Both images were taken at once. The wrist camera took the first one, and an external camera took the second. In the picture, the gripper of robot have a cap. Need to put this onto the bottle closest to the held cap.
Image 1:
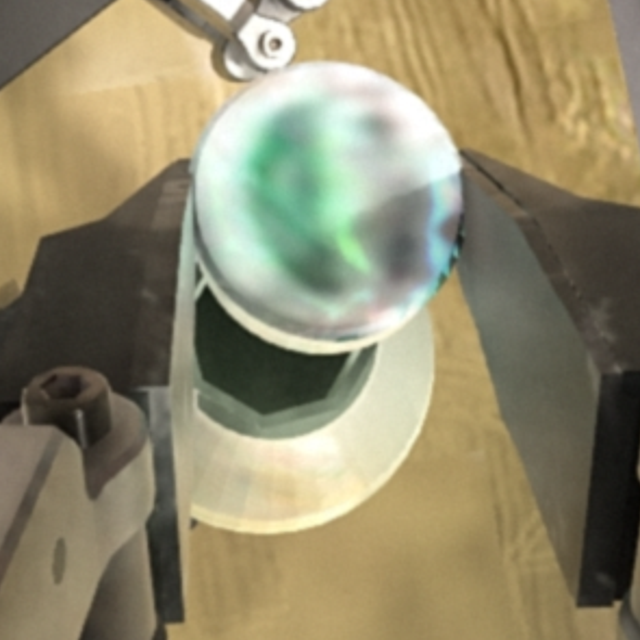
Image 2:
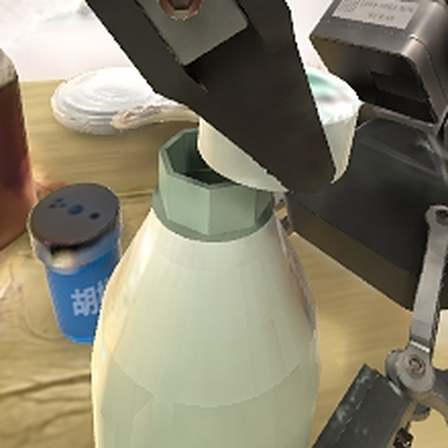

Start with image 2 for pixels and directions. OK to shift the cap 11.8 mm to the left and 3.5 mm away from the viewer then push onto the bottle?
No. Swing the cap's top 3 deg to the left, pivoting on its bottom. Then make that move, and guide it straight on.
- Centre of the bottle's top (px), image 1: (276, 322)
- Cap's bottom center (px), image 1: (319, 224)
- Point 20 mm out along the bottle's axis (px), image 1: (287, 308)
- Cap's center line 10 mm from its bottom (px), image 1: (325, 205)
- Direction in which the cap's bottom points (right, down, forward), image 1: [0.00, 0.21, 0.98]
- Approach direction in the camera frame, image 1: [-0.03, 0.15, 0.99]
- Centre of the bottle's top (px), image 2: (215, 153)
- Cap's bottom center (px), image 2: (271, 149)
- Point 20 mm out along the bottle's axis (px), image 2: (217, 68)
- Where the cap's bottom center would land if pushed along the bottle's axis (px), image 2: (270, 165)
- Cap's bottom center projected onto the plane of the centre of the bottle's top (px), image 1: (316, 229)
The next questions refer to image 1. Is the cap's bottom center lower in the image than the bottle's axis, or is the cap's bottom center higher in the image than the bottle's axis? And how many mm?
Higher, 11.2 mm
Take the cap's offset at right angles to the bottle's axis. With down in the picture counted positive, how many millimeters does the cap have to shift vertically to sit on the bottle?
11.2 mm
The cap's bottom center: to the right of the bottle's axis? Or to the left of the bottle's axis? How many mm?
Right, 4.9 mm
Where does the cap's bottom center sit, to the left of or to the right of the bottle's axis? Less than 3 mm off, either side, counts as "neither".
Right
